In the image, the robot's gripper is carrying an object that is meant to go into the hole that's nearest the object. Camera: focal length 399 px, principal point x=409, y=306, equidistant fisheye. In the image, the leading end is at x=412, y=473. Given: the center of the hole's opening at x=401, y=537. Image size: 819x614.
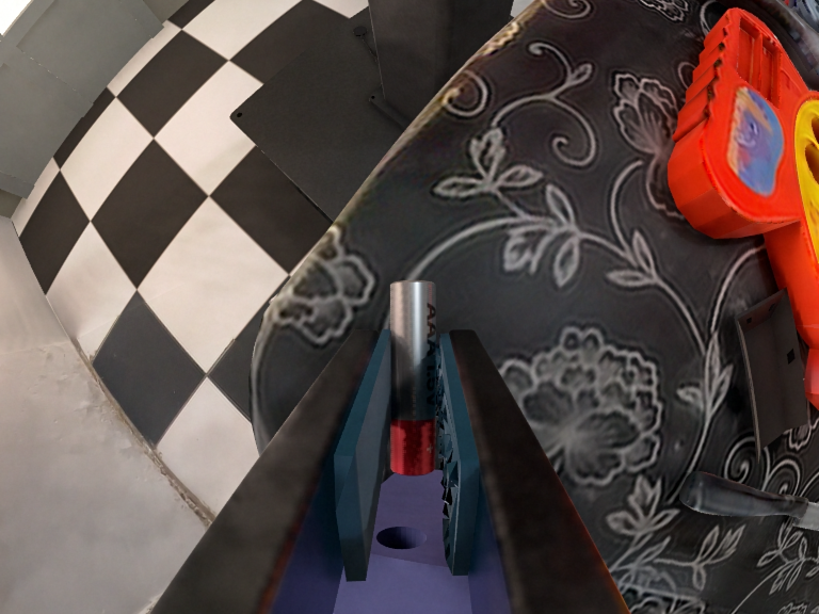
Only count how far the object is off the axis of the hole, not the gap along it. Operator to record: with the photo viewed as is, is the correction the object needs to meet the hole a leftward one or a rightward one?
Leftward
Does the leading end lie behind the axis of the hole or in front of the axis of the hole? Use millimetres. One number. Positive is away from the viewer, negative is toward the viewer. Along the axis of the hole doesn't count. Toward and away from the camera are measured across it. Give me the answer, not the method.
9
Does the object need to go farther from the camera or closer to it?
Closer to the camera, by 9 mm.
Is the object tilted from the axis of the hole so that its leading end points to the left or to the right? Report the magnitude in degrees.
1° right
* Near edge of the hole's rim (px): x=400, y=549
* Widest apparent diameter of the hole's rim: 50 px
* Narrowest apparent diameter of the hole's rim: 23 px
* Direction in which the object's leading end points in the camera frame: [0.00, 1.00, -0.07]
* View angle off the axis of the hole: 61°
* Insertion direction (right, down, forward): [-0.01, 1.00, -0.08]
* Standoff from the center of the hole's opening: 12 mm
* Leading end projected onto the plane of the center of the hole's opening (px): x=412, y=520
